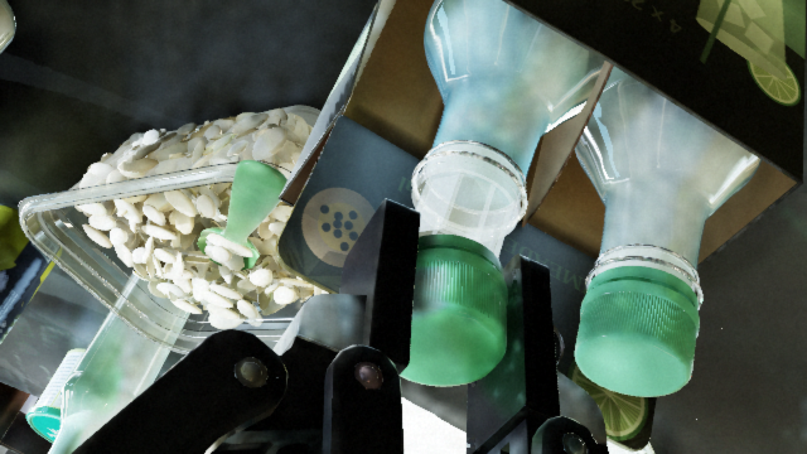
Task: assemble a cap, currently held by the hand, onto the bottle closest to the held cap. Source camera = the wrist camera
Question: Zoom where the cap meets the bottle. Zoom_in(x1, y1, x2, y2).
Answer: zoom_in(320, 180, 530, 390)
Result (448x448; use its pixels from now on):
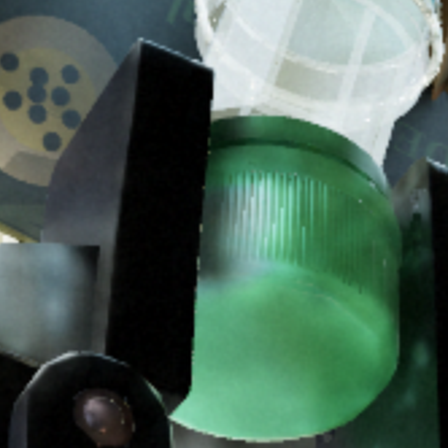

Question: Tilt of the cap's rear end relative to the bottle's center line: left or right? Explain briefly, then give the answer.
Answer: Leading end at (263, 205)
10 mm back along its center line: (260, 285)
If it were straight, that would be at (234, 290)
The difference has a component of 22.4 px right
At about 10.89 px/mm, that's 22.4 / 10.89 = 2.1 mm
Its rear end leans asin(2.1 / 10) = 12° that way, so its leading end points left
So: Right

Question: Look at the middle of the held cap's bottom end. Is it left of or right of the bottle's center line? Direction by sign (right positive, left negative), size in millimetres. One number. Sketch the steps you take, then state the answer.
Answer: Leading end at (263, 205), bottle at (272, 162)
Gap along the axis ≈ 5.5 mm
Pushed straight on, it lands at (277, 160)
Its miss has a component of 4.3 px right
Scale that way ≈ 10.27 px/mm
Offset = 4.3 / 10.27 = 0.4 mm
So: 0.4

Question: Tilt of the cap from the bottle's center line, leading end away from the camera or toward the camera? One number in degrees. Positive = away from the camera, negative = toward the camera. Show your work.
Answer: If it were straight, the cap would be seen about 56° from end-on
It's seen about 47° from end-on
Its rear end leans 56 - 47 = 9° toward the camera, so its leading end points away from the camera
So: 9

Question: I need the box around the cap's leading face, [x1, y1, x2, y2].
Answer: [133, 112, 393, 289]

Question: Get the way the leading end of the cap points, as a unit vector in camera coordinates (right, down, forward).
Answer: [0.06, -0.69, 0.72]

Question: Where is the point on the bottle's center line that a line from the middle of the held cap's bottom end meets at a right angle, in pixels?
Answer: (257, 207)
